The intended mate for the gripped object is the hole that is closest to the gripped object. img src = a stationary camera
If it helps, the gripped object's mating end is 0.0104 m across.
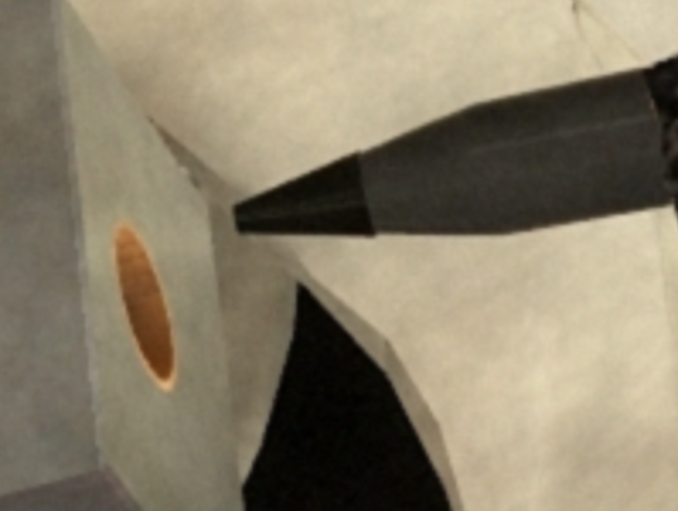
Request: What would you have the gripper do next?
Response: Swing the gripped object's back end 5° toward the top of the picture and 7° to the near side, pivoting on its leading end. Shift the gripped object 4 mm toward the bottom of the picture and 5 mm to the far side. Then slide it straight in.
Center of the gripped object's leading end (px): (235, 219)
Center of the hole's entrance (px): (144, 304)
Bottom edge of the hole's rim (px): (166, 381)
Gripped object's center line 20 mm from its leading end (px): (502, 166)
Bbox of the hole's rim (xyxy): [116, 228, 173, 381]
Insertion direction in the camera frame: [-0.91, 0.27, 0.31]
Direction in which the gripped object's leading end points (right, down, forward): [-0.96, 0.19, 0.20]
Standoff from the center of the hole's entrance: 10 mm
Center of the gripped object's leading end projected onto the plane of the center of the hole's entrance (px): (112, 254)
